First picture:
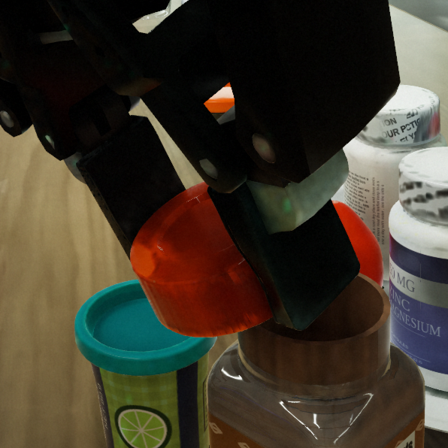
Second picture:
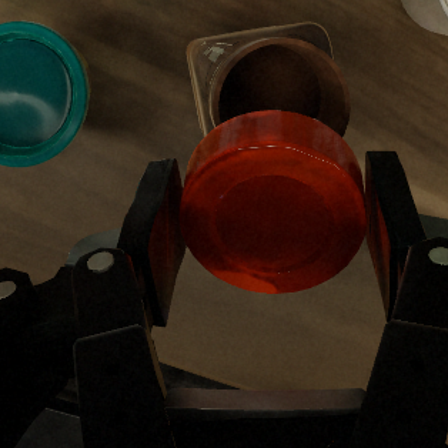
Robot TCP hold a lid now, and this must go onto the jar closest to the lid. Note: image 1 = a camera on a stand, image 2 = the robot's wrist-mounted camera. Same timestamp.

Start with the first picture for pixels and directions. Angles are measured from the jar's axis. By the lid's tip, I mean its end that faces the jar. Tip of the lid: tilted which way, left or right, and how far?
20° to the right

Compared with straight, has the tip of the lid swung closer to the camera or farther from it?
farther

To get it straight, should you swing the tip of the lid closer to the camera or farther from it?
closer

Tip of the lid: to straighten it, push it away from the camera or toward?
Toward

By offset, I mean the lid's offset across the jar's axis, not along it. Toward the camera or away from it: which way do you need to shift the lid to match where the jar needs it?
Away

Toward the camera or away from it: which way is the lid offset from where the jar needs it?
Toward

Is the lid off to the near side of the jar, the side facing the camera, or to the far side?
near

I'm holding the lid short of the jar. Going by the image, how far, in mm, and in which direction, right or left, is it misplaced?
17.3 mm, left

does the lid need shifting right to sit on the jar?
yes
